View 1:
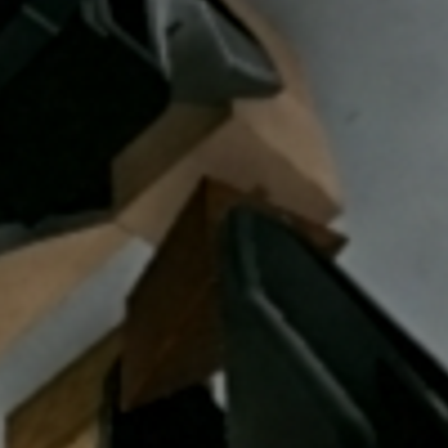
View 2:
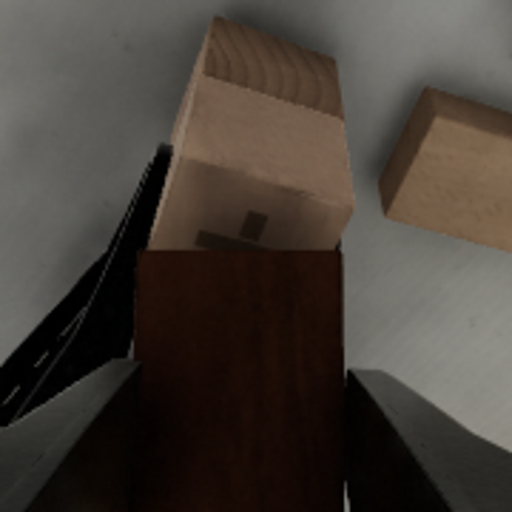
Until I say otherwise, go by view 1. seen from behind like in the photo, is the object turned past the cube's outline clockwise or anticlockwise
anticlockwise
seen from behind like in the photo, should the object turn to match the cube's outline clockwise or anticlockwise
clockwise
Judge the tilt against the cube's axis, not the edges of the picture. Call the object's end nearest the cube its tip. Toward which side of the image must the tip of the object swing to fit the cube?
Left
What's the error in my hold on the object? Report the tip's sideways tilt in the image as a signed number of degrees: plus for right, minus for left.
3°
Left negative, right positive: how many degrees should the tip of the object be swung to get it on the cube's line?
-3°
